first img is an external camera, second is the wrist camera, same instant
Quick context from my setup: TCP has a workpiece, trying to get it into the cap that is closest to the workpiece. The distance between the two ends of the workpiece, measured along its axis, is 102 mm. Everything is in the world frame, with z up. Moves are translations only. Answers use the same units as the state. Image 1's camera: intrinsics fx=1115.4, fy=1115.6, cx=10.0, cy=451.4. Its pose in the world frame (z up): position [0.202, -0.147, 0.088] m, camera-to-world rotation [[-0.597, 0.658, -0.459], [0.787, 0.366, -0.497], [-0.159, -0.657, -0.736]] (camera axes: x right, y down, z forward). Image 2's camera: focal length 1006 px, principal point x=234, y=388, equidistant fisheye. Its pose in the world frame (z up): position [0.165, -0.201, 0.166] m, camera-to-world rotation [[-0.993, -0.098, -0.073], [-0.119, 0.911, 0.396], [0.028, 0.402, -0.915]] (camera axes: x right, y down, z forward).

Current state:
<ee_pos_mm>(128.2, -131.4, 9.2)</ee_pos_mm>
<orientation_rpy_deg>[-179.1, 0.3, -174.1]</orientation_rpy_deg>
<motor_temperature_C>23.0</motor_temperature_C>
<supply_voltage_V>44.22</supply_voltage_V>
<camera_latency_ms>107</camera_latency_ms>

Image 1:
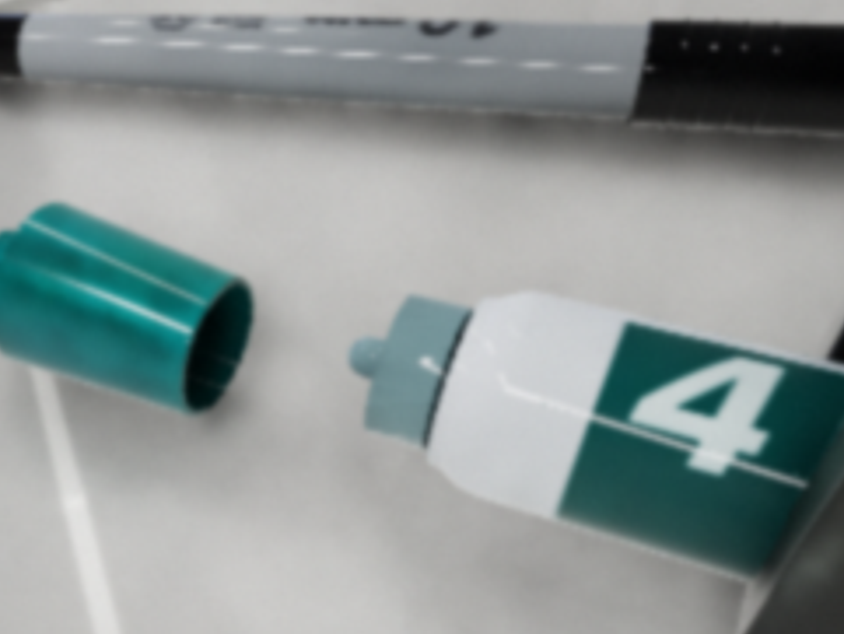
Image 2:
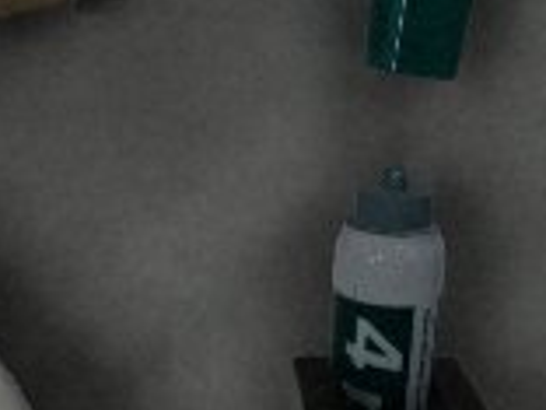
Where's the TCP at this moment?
(128.2, -131.4, 9.2)
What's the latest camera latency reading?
107 ms
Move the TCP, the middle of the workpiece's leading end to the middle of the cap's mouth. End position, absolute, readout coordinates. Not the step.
(126.9, -145.4, 2.4)
